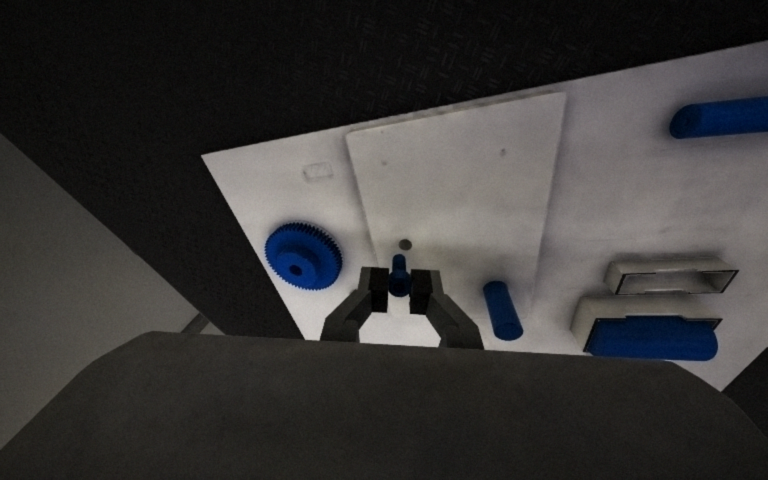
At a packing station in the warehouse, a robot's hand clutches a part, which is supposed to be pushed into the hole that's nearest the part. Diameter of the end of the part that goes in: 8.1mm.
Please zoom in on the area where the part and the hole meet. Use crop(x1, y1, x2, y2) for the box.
crop(360, 210, 460, 310)
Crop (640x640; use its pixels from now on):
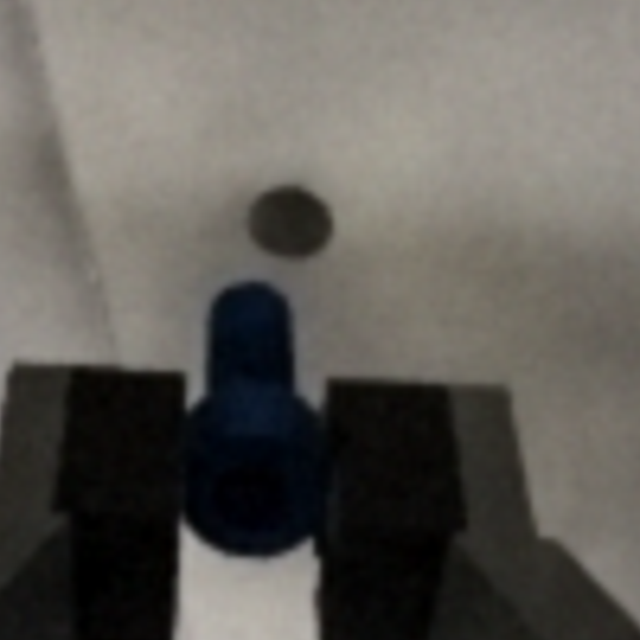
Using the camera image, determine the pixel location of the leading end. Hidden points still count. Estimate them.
(249, 317)
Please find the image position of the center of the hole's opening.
(289, 224)
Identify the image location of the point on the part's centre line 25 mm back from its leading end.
(253, 475)
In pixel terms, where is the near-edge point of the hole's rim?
(295, 188)
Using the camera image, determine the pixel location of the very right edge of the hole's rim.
(331, 231)
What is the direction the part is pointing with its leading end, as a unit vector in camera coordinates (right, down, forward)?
[0.04, -0.45, 0.89]
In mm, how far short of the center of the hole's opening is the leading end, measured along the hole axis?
16 mm
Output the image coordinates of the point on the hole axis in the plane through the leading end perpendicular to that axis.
(274, 317)
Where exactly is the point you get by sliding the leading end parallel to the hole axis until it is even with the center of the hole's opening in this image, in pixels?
(266, 224)
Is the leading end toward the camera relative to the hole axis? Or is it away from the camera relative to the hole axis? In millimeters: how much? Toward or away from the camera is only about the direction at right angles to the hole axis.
0 mm
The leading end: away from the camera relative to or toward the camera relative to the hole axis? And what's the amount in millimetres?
0 mm
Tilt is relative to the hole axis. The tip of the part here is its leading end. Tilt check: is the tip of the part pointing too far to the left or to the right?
left
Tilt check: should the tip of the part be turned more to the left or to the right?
right
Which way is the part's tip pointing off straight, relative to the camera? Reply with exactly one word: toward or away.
away
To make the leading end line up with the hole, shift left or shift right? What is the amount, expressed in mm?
right, 2 mm
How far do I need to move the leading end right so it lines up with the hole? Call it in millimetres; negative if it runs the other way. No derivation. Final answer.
2
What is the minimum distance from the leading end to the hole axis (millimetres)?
2 mm
